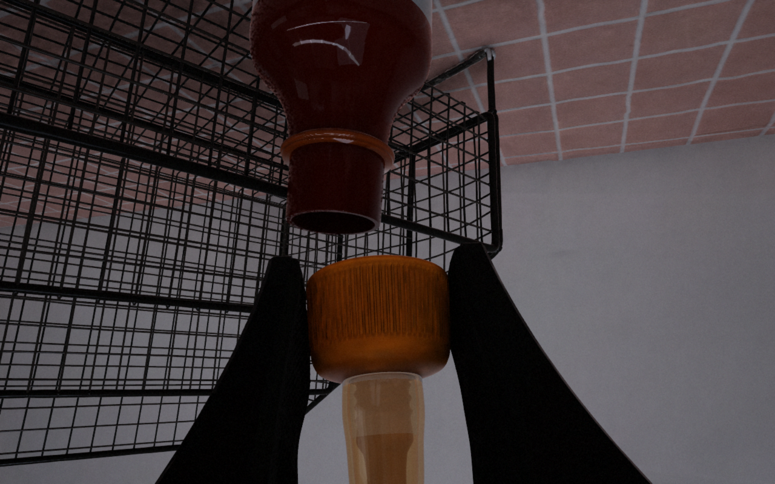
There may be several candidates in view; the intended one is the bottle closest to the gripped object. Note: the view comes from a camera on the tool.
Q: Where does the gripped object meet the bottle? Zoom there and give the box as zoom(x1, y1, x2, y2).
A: zoom(130, 4, 610, 484)
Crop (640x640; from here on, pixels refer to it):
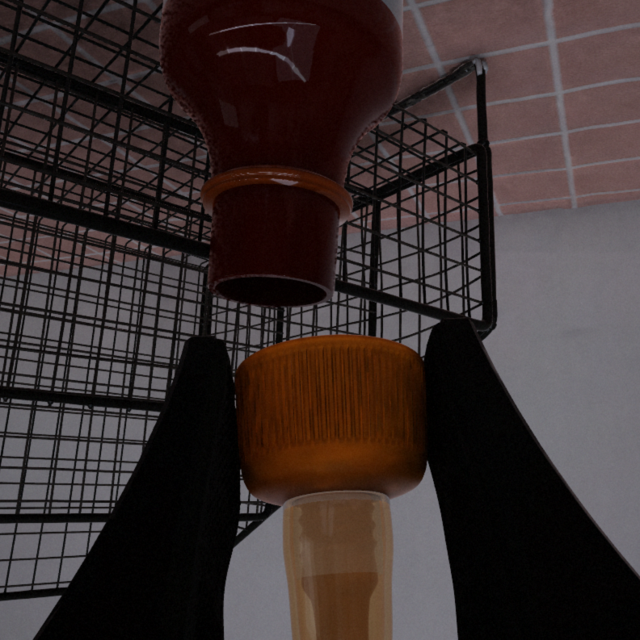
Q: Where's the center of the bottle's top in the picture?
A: (271, 292)
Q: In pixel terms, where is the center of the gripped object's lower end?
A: (330, 372)
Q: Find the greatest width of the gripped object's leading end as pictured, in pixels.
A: 189 px
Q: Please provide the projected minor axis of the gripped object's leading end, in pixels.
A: 69 px
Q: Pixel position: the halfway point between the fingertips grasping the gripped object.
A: (330, 367)
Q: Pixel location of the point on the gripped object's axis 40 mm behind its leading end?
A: (344, 627)
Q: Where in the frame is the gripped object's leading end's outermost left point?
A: (235, 375)
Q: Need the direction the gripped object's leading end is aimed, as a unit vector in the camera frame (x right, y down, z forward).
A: [-0.06, -0.90, 0.44]
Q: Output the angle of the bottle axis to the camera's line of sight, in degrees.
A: 75°
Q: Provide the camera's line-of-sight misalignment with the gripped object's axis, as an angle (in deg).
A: 69°
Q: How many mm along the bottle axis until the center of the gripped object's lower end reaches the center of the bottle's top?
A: 17 mm
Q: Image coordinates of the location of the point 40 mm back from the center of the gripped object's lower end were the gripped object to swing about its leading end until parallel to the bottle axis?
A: (321, 621)
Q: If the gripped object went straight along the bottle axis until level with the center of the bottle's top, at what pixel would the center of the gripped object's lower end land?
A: (333, 280)
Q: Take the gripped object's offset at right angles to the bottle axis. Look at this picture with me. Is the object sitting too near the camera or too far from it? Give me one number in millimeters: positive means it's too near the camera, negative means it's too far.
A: +11 mm
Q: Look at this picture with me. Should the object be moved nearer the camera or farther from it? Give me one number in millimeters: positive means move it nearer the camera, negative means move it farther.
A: -11 mm
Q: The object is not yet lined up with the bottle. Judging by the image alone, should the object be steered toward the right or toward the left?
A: Toward the left
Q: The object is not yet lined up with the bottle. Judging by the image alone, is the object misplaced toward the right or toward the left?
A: Toward the right
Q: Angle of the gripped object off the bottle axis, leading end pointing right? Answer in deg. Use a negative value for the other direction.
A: -4
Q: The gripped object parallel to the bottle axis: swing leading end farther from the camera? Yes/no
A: no
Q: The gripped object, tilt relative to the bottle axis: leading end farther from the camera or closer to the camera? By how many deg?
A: farther, 13°
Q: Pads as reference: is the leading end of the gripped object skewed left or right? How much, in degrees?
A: 0°
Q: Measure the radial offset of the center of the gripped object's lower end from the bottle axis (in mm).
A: 16 mm
